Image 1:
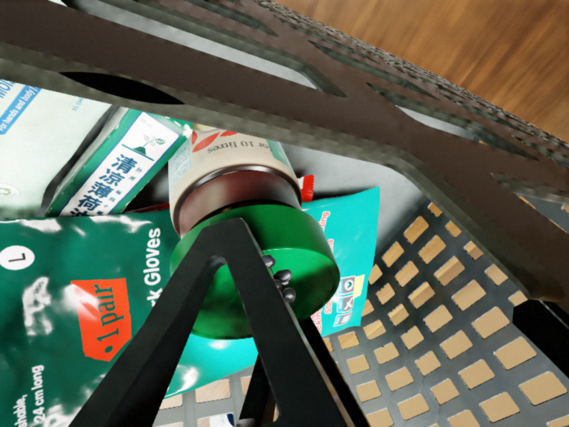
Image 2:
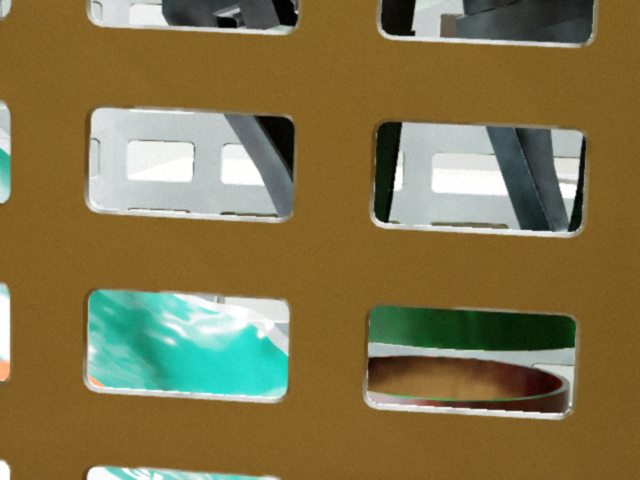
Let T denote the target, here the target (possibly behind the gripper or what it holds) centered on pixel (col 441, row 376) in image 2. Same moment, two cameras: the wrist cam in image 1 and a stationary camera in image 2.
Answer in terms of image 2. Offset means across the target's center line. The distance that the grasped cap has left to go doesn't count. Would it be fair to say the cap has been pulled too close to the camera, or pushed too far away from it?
pushed

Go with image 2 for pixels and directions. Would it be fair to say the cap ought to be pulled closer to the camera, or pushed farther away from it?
pulled

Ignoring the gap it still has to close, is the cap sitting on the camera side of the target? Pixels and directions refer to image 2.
No

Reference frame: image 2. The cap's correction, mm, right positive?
-3.1 mm
